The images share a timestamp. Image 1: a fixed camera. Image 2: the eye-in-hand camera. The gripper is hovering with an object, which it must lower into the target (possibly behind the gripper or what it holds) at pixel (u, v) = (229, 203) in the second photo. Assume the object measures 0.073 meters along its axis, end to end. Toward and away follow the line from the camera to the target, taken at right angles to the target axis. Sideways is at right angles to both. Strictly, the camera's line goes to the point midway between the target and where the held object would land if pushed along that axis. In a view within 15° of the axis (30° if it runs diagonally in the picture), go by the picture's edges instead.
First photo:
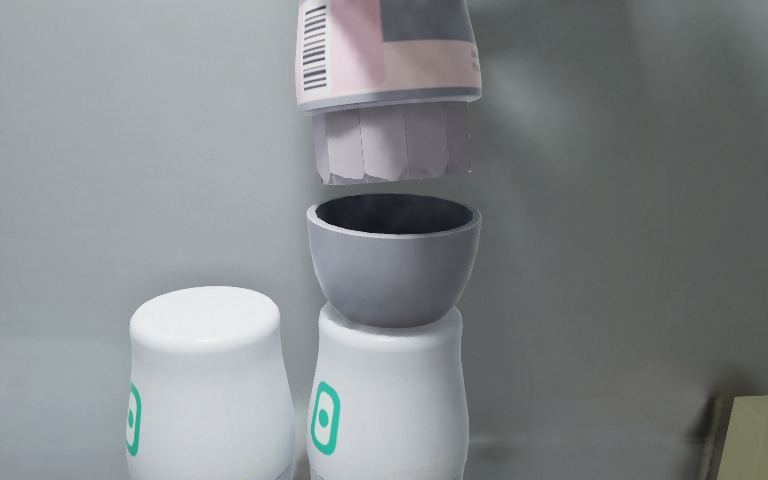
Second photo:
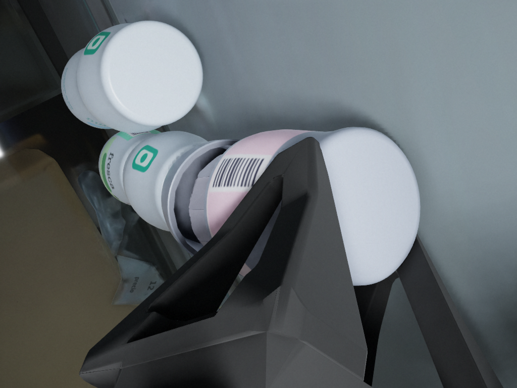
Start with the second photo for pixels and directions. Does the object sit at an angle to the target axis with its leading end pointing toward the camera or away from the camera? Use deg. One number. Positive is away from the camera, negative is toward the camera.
-3.0
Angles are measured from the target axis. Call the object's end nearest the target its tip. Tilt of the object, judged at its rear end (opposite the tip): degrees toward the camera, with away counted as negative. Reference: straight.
-3.0°
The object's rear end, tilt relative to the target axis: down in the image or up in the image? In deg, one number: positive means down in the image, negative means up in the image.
-11.2
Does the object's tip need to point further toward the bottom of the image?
No
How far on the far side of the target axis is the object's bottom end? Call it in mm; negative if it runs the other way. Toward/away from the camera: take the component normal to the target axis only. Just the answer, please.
0
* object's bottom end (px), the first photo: (395, 177)
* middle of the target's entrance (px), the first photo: (394, 212)
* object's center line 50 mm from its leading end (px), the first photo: (381, 6)
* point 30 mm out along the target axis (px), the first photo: (396, 113)
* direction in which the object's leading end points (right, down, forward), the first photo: [0.09, 0.99, 0.13]
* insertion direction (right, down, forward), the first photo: [-0.02, 0.96, 0.29]
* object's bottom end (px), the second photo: (240, 207)
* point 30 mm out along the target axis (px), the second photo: (261, 215)
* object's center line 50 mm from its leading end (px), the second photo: (319, 206)
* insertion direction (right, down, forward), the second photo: [-0.43, -0.14, 0.89]
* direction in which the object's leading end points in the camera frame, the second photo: [-0.54, 0.03, 0.84]
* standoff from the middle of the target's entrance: 11 mm
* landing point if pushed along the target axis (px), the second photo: (230, 203)
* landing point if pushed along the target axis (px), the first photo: (395, 212)
